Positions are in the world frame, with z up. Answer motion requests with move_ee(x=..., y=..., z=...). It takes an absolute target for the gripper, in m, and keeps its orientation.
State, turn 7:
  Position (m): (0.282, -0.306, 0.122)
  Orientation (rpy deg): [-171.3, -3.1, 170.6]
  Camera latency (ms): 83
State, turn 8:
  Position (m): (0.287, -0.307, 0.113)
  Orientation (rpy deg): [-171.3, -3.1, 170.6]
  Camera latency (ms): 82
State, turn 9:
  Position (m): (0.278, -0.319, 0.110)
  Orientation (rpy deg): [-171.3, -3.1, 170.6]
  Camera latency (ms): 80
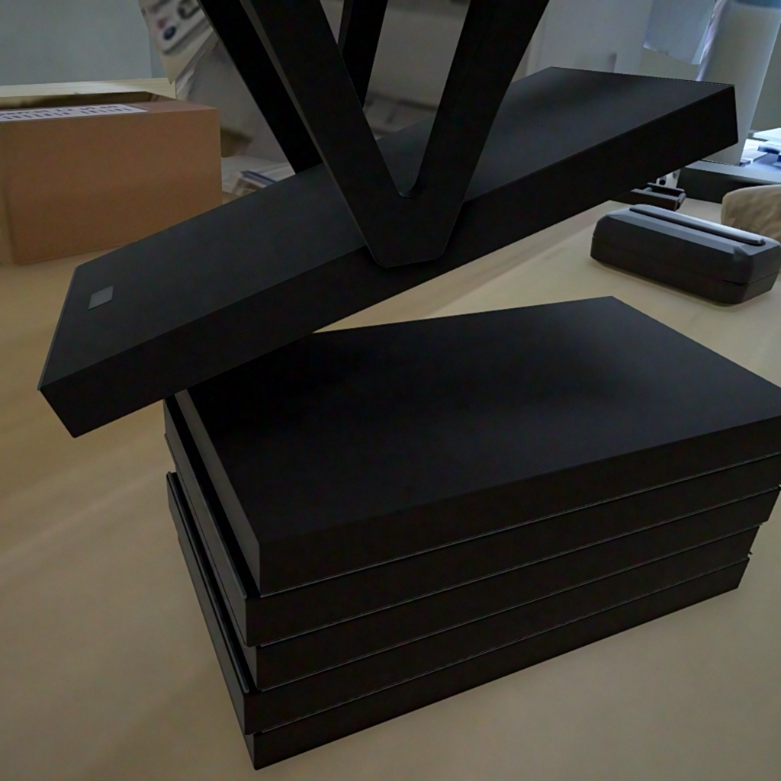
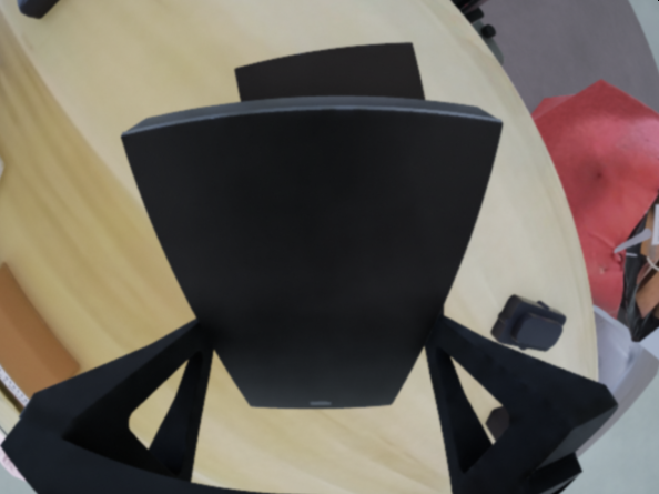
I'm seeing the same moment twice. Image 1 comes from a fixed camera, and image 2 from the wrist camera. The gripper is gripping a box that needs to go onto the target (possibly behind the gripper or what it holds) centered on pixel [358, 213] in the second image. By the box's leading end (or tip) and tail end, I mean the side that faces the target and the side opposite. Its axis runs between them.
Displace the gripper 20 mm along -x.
move_ee(x=0.258, y=-0.319, z=0.110)
